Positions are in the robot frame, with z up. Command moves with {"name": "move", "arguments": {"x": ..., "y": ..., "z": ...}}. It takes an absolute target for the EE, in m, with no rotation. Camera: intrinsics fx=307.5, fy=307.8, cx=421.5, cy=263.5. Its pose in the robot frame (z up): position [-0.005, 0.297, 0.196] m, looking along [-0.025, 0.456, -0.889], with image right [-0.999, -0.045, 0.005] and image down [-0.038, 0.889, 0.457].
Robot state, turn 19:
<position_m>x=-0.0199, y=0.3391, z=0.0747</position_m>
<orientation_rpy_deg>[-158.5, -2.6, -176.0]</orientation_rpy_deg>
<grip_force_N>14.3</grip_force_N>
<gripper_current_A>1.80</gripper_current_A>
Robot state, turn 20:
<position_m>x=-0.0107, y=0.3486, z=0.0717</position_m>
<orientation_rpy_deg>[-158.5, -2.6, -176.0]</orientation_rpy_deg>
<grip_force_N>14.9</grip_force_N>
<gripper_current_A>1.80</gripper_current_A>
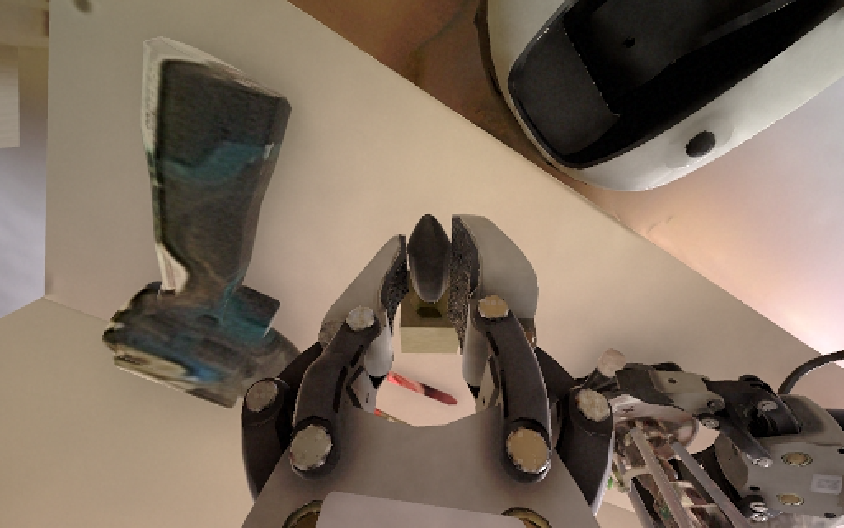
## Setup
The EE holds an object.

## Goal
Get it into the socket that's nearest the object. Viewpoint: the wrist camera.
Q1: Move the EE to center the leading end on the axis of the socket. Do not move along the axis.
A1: {"name": "move", "arguments": {"x": -0.0107, "y": 0.3483, "z": 0.0712}}
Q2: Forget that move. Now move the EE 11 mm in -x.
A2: {"name": "move", "arguments": {"x": -0.0217, "y": 0.3486, "z": 0.0717}}
